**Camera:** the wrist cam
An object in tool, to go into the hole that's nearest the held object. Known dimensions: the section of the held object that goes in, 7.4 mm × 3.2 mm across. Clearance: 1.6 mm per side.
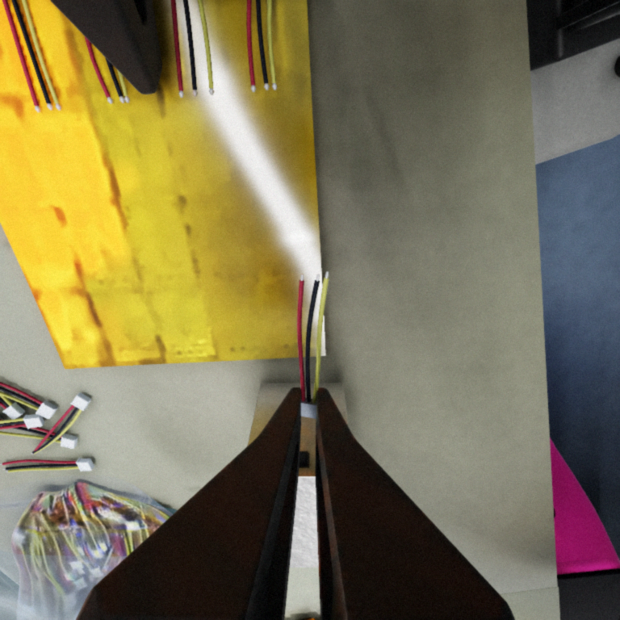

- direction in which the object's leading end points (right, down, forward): [-0.01, 0.87, 0.50]
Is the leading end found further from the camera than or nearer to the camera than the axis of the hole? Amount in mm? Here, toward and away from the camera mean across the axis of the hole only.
0 mm
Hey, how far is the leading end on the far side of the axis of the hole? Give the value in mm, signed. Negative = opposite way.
0
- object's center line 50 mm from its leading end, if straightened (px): [307, 271]
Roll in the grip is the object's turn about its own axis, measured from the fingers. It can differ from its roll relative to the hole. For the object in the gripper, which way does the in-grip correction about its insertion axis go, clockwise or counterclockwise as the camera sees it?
counterclockwise
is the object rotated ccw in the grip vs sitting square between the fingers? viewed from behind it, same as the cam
no
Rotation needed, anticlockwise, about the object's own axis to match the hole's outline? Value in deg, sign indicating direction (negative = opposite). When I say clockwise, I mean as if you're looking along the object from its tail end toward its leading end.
13.0
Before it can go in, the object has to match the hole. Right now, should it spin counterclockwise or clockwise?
counterclockwise
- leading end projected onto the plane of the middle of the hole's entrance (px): [309, 458]
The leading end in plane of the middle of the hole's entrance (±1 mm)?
no
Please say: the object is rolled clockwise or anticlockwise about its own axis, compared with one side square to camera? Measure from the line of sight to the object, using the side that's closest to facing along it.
clockwise
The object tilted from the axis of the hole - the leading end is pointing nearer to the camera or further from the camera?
further
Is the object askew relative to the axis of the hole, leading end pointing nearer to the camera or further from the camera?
further
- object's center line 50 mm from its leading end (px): [310, 277]
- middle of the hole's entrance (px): [292, 459]
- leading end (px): [308, 415]
